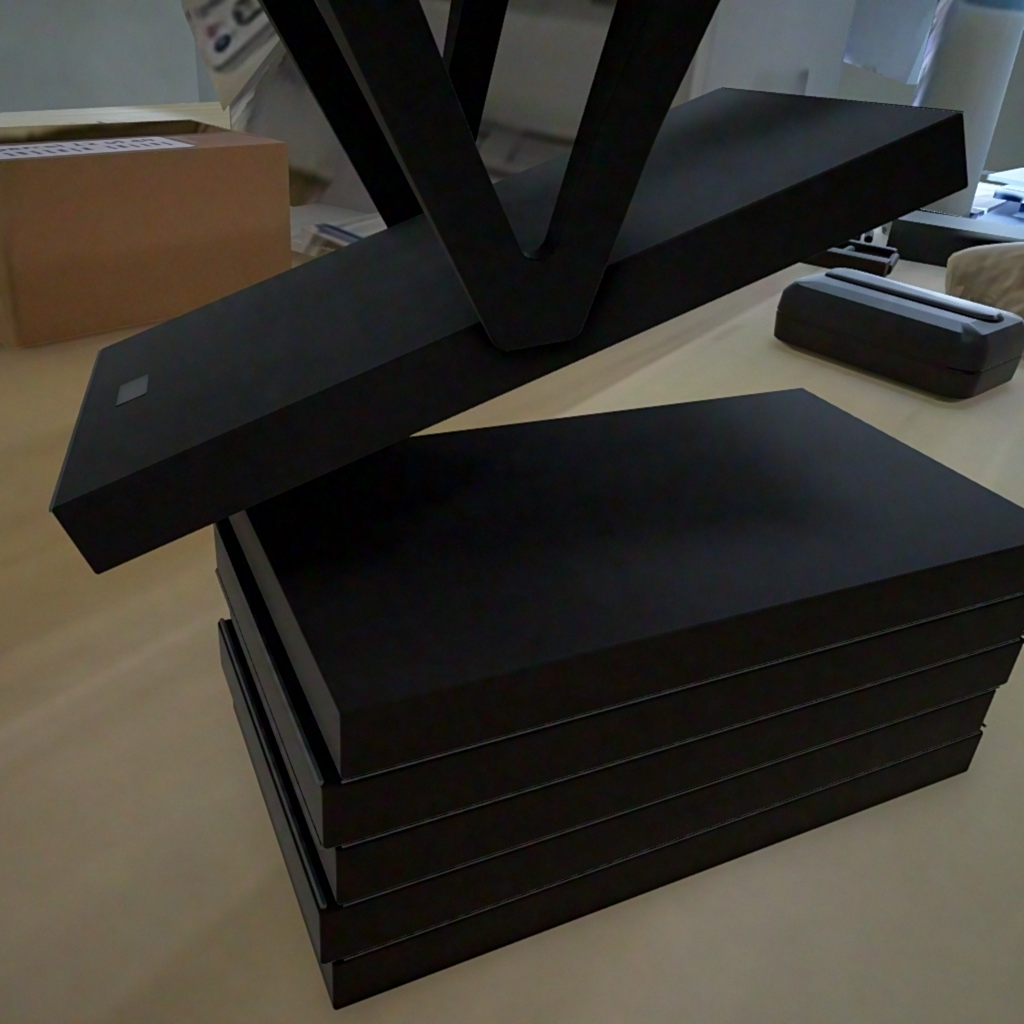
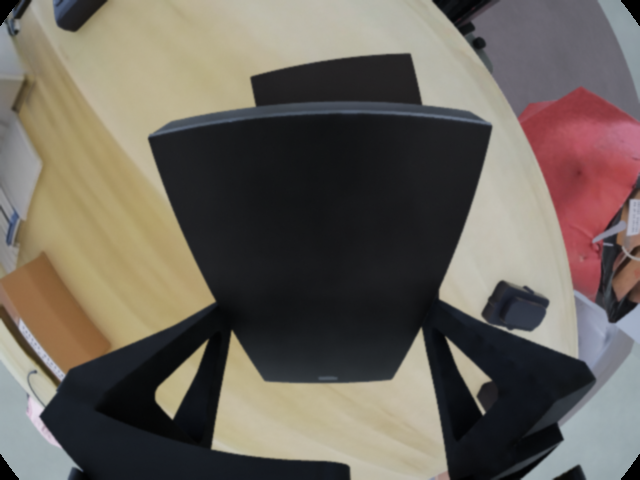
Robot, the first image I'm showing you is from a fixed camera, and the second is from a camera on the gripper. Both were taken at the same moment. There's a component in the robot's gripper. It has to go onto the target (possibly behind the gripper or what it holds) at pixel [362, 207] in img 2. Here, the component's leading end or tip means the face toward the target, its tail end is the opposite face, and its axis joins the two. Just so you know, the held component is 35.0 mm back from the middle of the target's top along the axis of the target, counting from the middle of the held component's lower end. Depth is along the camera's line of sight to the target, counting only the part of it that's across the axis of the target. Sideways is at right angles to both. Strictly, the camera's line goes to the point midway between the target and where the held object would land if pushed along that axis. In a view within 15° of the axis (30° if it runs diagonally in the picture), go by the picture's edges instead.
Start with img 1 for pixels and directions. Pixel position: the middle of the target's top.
(647, 496)
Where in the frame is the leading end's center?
(486, 309)
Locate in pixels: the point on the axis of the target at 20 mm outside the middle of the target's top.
(662, 411)
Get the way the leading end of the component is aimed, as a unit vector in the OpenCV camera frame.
[0.32, 0.80, 0.51]
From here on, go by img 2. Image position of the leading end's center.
(325, 297)
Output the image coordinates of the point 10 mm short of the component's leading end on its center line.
(325, 315)
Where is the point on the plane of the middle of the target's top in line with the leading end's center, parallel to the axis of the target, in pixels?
(322, 265)
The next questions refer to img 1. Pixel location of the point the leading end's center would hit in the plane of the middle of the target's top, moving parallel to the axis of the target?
(476, 459)
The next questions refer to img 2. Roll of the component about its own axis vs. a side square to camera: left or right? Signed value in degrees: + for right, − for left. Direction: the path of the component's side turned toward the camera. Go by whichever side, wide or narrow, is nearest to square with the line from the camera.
-1
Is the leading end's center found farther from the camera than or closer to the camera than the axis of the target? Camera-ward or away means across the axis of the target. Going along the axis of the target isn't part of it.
Farther
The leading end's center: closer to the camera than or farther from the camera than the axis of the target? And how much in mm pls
Farther, 23.6 mm
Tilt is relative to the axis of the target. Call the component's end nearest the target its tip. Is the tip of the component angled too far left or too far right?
Too far right
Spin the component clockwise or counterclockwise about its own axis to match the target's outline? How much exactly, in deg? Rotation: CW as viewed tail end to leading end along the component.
Counterclockwise, 9°
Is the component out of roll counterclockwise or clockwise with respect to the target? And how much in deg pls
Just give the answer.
Clockwise, 9°
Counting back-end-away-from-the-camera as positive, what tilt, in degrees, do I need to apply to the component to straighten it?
-21 degrees
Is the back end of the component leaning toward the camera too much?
No
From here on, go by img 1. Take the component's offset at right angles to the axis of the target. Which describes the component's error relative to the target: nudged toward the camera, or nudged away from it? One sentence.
It's nudged away from the camera.
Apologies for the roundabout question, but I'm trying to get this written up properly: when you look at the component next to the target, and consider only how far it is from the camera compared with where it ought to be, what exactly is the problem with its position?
It's too far from the camera
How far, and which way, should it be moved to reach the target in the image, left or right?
38.8 mm right
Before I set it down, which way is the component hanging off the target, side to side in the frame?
Left
